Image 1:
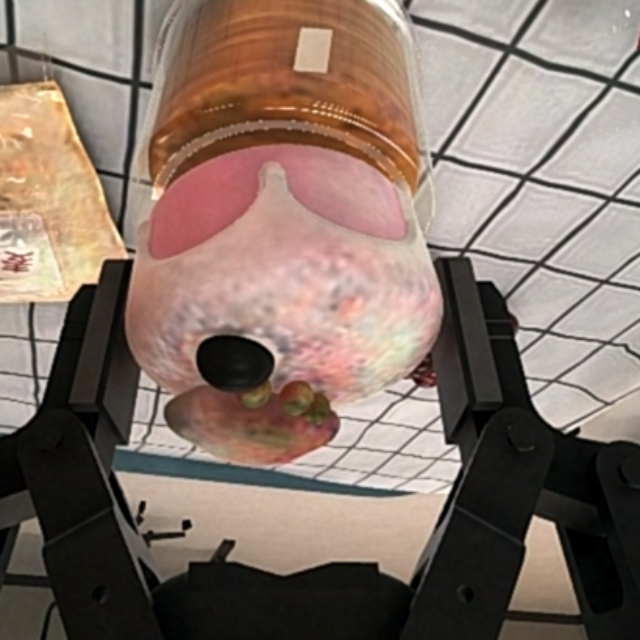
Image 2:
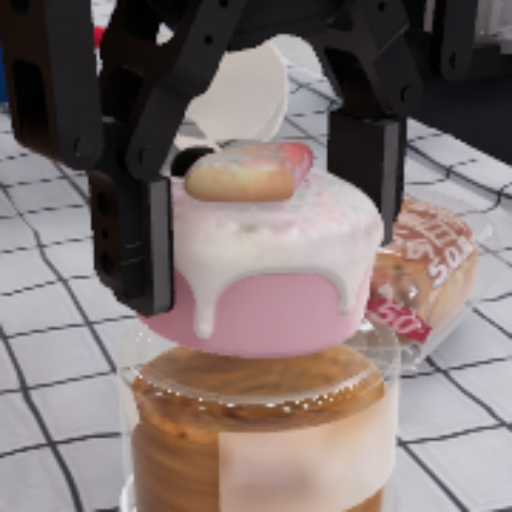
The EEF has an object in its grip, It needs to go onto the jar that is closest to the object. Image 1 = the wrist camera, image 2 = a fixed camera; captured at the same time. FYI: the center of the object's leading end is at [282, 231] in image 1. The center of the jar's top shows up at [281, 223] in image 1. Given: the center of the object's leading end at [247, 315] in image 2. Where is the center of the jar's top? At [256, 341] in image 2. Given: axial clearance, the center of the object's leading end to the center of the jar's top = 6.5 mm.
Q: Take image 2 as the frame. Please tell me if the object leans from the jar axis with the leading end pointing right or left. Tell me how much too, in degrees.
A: left, 5°

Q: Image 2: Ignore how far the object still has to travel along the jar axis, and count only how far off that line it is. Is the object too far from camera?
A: Yes

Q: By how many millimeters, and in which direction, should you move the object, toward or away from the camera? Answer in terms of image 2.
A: 4 mm toward the camera

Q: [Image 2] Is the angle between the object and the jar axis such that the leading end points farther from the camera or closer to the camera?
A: closer

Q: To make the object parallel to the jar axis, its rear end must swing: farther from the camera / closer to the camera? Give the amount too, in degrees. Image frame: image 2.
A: closer, 3°

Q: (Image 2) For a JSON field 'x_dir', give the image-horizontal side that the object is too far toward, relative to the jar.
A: left

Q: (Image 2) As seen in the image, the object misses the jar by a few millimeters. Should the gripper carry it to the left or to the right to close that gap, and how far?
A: To the right, 2 mm
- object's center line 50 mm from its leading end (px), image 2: [262, 142]
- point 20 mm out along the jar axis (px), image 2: [255, 276]
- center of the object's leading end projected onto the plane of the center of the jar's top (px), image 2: [248, 335]
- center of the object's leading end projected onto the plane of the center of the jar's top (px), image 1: [283, 212]
